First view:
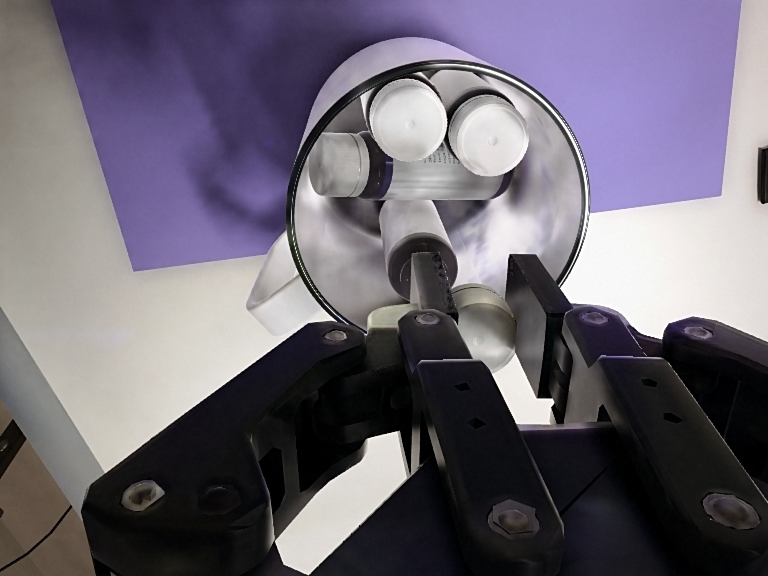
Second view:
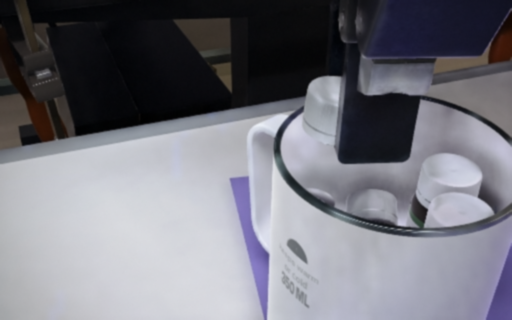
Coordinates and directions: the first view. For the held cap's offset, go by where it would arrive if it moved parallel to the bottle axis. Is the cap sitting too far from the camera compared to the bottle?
No
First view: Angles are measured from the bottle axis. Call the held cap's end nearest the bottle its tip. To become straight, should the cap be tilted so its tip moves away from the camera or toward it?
It should be tilted so its tip moves toward the camera.
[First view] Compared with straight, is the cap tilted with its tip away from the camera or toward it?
It's tilted with its tip away from the camera.
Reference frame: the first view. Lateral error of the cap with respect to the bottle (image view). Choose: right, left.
Right
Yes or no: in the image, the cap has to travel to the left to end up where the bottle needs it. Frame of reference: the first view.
Yes
